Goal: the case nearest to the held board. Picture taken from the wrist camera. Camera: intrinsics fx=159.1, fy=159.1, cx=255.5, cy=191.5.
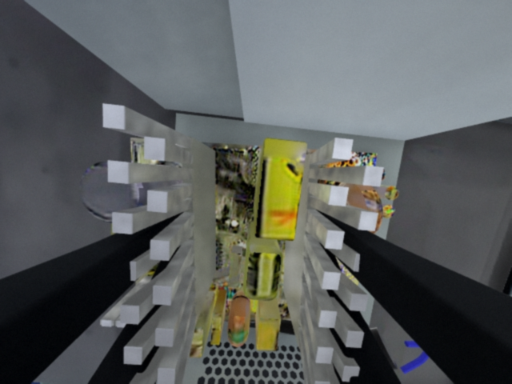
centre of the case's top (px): (280, 237)
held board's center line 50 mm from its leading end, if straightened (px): (251, 305)
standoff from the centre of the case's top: 5 mm
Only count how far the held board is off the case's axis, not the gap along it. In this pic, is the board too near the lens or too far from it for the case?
Too near
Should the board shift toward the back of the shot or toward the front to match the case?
Toward the back
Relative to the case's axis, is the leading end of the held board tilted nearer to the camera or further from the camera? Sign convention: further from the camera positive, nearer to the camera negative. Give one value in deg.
-1
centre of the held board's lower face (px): (251, 238)
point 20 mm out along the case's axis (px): (287, 252)
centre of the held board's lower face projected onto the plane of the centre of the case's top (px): (251, 235)
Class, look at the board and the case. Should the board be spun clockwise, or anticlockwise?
clockwise
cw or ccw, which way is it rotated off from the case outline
ccw
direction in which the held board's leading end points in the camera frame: [-0.02, -0.12, 0.99]
